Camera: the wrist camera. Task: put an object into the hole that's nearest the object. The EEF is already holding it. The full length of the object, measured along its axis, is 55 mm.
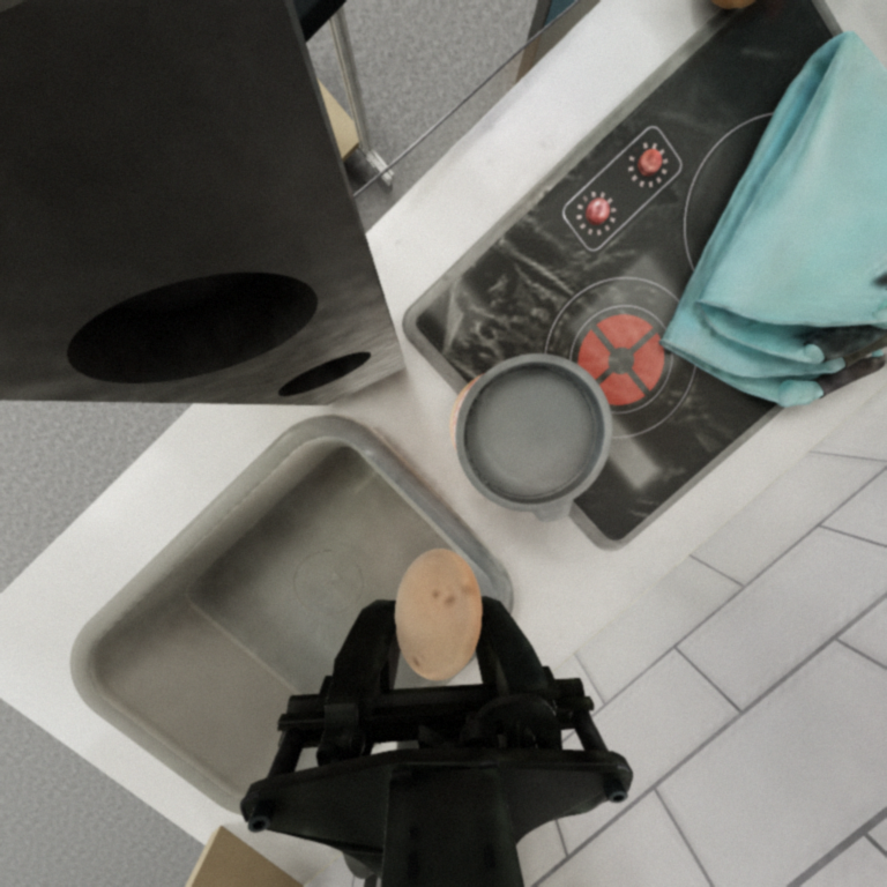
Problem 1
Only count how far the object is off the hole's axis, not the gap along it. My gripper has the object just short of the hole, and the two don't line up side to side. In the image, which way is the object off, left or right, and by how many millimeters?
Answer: Right, 6.9 mm

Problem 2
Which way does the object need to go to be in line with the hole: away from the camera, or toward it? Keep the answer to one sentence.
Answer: It needs to go toward the camera.

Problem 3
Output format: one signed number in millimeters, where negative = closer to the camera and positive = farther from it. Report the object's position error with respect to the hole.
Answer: 10.3

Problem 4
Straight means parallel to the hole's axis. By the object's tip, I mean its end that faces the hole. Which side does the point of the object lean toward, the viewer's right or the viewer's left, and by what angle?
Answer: The viewer's right, 27°

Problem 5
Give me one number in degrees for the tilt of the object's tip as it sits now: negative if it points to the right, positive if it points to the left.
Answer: -27°
